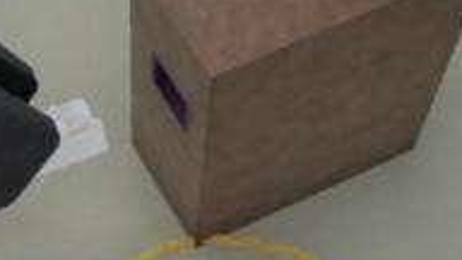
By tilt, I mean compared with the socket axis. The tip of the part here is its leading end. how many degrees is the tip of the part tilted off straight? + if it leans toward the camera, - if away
+6°
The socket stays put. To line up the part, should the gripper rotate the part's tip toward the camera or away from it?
Rotate the tip 6° away from the camera.
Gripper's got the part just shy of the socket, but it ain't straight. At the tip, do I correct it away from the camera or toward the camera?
Away
